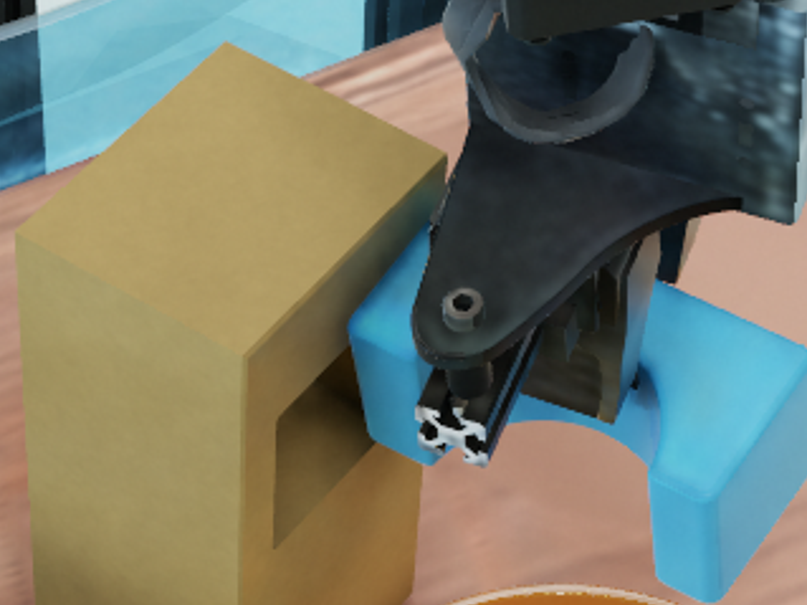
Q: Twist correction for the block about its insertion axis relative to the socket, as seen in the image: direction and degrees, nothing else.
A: clockwise 10°

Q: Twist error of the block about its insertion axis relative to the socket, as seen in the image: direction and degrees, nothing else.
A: counterclockwise 10°

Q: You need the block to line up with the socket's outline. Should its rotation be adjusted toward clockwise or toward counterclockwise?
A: It should be adjusted toward clockwise.

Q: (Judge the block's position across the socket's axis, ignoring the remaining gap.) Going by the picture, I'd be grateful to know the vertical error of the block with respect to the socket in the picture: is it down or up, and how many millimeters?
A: Up, 20.4 mm

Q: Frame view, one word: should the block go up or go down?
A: down

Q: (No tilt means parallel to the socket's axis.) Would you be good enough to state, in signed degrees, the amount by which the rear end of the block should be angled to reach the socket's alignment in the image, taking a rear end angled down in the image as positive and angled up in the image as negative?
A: +2°

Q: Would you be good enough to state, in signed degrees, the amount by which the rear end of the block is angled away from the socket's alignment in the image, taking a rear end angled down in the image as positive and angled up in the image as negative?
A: -2°

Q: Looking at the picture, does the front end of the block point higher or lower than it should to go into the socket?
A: lower

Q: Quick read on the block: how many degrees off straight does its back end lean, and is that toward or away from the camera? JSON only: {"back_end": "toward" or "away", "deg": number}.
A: {"back_end": "toward", "deg": 3}

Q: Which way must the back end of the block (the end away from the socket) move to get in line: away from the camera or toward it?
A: Away from the camera
